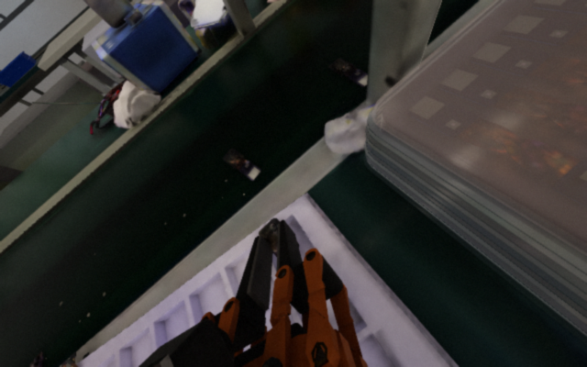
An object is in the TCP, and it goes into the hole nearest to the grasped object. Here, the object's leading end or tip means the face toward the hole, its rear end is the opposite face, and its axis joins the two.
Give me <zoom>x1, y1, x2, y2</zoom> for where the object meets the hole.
<zoom>230, 170, 360, 300</zoom>
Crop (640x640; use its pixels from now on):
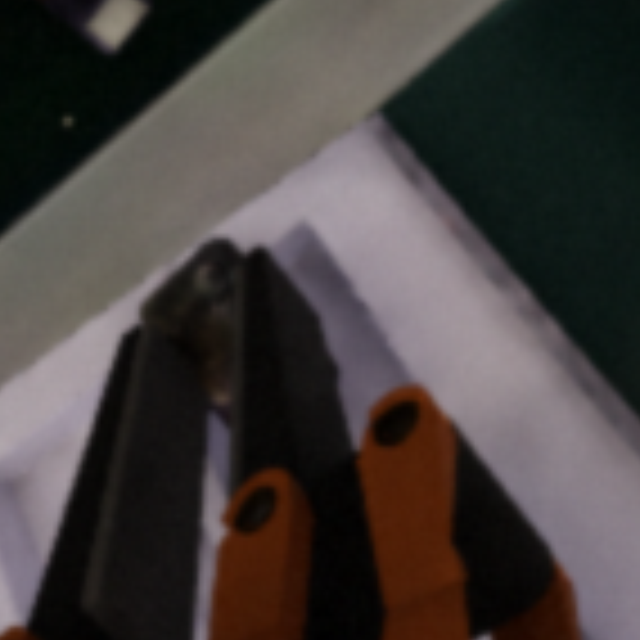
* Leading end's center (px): (238, 342)
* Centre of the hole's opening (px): (287, 383)
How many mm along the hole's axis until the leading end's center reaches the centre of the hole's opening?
Hard to tell at this size: probably 1 to 21 mm. A closer look would settle it.
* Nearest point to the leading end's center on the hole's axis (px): (264, 380)
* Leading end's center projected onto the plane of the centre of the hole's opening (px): (262, 347)
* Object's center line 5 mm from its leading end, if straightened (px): (228, 340)
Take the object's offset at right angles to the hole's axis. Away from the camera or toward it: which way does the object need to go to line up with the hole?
toward
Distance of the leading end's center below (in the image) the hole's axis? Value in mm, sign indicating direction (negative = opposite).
-6.6
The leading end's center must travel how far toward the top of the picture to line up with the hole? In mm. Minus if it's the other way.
-6.6
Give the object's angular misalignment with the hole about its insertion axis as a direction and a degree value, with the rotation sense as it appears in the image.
anticlockwise 4 deg
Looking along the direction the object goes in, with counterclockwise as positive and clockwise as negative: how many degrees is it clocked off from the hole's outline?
4°
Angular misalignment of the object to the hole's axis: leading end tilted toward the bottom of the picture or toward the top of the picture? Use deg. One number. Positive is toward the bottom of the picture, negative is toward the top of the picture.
-17
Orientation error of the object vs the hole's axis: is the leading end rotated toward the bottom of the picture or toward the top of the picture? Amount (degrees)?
17 degrees up
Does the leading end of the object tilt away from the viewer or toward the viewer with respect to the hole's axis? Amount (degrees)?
13 degrees away
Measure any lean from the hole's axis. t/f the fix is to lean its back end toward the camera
false
